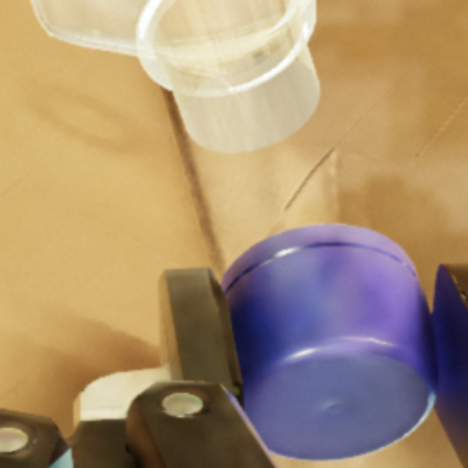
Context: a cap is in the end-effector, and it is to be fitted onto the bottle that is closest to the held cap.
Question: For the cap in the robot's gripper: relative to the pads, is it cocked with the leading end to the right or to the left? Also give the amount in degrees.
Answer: 0 degrees

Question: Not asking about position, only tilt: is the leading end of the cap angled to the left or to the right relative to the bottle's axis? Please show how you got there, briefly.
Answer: Leading end at (316, 290)
20 mm back along its center line: (334, 399)
If it were straight, that would be at (355, 405)
The difference has a component of 18.1 px to the left
At about 7.22 px/mm, that's 18.1 / 7.22 = 2.5 mm
Its back end leans asin(2.5 / 20) = 7° that way, so its leading end points to the right
Final answer: right

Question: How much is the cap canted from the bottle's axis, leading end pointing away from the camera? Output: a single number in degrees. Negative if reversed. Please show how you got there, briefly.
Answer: If it were straight, the cap would be seen about 59° from end-on
It's seen about 50° from end-on
Its back end leans 59 - 50 = 9° nearer to the camera, so its leading end points further from the camera
Final answer: 9
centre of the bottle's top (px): (252, 107)
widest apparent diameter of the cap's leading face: 202 px
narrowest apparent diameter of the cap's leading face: 129 px
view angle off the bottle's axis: 49 degrees
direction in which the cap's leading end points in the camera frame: [-0.06, -0.75, 0.66]
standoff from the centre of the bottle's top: 36.9 mm
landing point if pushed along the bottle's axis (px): (254, 110)
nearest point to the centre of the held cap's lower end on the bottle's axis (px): (314, 287)
